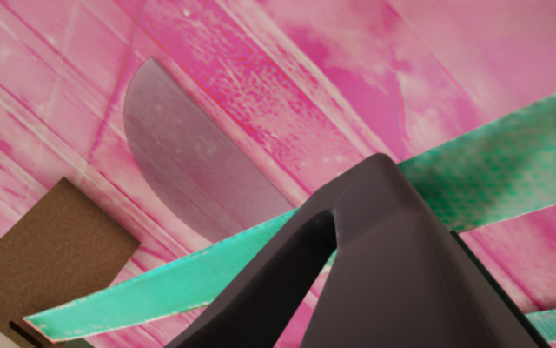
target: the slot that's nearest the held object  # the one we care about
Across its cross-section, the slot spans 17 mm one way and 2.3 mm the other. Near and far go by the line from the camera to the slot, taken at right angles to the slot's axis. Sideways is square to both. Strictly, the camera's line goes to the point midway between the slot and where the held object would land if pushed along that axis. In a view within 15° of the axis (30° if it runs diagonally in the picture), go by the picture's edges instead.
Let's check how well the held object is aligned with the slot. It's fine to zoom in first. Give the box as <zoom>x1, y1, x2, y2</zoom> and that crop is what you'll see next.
<zoom>0, 228, 120, 348</zoom>
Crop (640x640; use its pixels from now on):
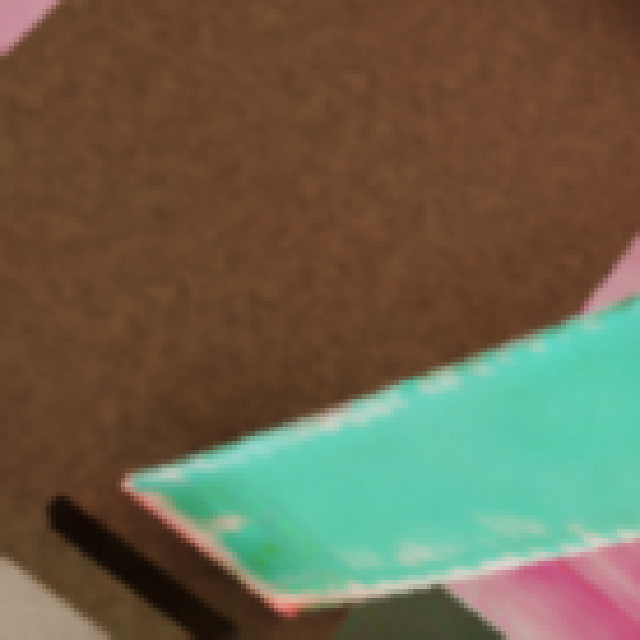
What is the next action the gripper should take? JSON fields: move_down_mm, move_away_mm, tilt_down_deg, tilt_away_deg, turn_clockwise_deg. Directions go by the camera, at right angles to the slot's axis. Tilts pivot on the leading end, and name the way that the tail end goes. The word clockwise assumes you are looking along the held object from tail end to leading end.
{"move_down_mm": -0.4, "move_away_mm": -3.9, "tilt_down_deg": -4, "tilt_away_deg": 1, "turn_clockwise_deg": 0}
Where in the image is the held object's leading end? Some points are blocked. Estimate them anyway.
(207, 546)
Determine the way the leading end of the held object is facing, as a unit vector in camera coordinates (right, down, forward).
[-0.63, 0.32, 0.71]
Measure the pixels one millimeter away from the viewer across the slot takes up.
15.1
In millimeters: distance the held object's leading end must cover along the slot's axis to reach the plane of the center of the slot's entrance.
2.5 mm
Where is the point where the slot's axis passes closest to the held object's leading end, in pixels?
(155, 571)
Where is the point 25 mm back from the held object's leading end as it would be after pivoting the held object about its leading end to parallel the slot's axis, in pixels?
(326, 473)
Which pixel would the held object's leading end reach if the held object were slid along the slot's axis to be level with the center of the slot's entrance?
(196, 553)
